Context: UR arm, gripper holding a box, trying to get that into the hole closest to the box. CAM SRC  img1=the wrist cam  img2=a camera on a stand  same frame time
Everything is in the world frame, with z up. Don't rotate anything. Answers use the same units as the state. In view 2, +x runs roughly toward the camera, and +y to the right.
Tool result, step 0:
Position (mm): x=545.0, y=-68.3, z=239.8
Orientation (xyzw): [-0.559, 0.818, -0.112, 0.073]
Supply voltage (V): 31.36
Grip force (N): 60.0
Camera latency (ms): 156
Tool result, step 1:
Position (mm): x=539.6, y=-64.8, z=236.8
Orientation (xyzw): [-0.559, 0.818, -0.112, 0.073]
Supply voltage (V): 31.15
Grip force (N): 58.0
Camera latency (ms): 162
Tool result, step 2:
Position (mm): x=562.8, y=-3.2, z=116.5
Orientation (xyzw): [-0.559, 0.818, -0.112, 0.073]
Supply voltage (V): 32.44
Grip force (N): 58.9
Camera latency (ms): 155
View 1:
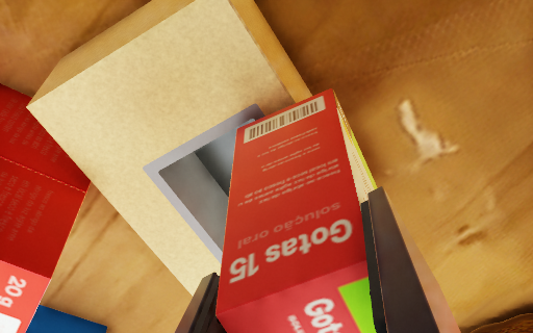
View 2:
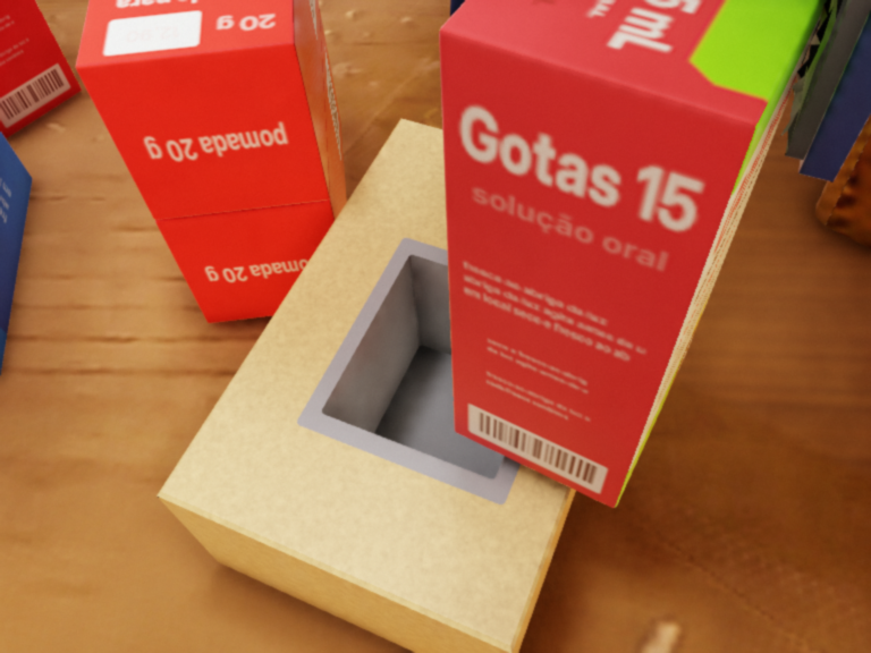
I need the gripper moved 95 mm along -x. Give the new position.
x=467.8, y=-3.2, z=116.5
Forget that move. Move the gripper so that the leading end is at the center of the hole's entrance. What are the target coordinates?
x=553.8, y=-28.4, z=114.1
